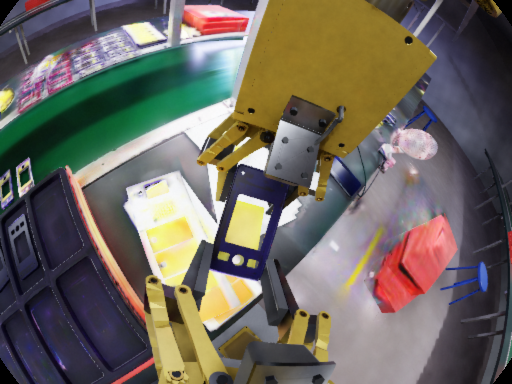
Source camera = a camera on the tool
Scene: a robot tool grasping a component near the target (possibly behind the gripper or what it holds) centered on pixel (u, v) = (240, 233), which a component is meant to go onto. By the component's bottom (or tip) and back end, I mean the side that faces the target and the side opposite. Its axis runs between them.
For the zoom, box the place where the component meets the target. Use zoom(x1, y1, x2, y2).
zoom(150, 120, 350, 320)
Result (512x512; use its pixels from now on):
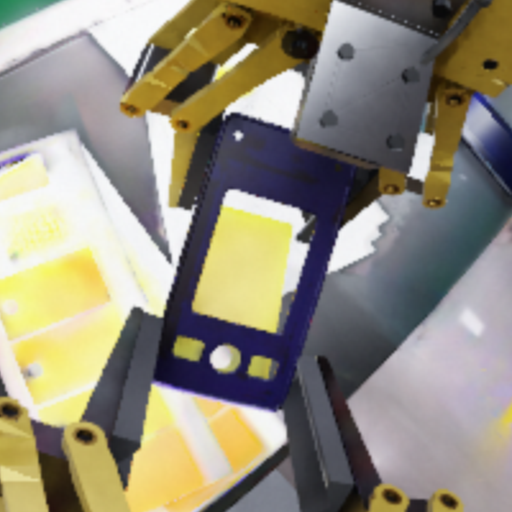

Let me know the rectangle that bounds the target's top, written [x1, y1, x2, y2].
[161, 198, 294, 390]

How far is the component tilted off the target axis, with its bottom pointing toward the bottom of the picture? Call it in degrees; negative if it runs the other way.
-26

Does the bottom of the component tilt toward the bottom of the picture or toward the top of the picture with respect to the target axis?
up

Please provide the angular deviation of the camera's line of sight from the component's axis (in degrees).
11°

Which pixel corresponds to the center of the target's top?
[232, 291]

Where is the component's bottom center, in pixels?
[251, 266]

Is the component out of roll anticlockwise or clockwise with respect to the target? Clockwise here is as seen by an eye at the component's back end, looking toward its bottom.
clockwise

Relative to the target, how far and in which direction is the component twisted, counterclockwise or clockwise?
It's twisted 2° clockwise.

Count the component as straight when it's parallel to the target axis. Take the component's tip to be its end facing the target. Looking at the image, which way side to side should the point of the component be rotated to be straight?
Left

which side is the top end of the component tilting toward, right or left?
left

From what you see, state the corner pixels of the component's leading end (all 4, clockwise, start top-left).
[225, 109], [356, 154], [277, 410], [144, 377]

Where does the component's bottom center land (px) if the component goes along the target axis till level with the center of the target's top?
[229, 296]

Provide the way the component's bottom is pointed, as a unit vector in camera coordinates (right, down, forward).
[-0.17, 0.02, 0.99]

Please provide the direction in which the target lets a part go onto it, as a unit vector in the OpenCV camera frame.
[-0.27, 0.45, 0.85]

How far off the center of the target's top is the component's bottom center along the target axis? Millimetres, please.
Hard to tell at this size: about 31 to 56 mm. A closer look would help.

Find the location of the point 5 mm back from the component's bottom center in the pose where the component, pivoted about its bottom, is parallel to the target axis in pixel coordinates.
[254, 262]

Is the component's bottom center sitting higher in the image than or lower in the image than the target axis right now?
lower
